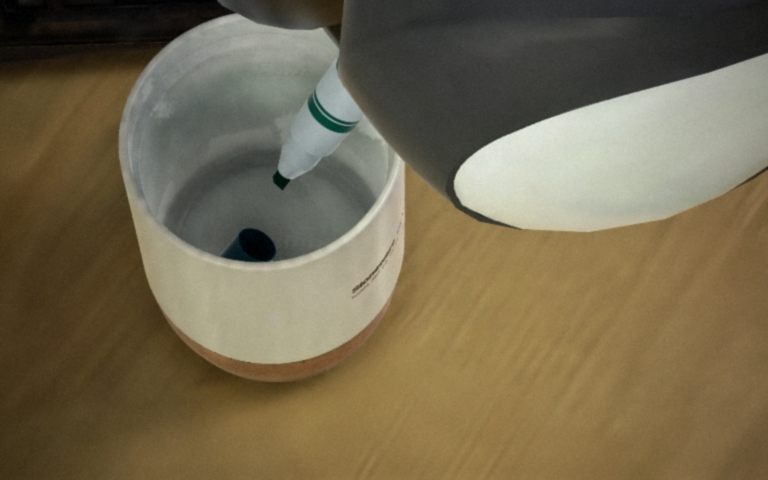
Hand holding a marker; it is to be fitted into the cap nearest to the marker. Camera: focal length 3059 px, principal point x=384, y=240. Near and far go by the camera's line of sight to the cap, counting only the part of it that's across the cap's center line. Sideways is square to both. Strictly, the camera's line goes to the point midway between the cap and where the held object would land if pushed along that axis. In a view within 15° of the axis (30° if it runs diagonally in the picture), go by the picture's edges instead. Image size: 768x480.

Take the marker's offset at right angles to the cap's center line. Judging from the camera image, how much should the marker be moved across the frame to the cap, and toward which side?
5 mm toward the right
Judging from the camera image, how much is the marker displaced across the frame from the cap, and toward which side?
5 mm toward the left
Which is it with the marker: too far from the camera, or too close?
Too far from the camera, 4 mm.
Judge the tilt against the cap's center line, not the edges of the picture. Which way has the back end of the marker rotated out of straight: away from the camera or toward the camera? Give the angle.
Away from the camera, 2°
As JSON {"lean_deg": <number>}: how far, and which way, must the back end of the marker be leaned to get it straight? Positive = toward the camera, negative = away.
{"lean_deg": 2}
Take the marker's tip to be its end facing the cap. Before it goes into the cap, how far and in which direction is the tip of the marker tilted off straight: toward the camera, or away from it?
2° toward the camera
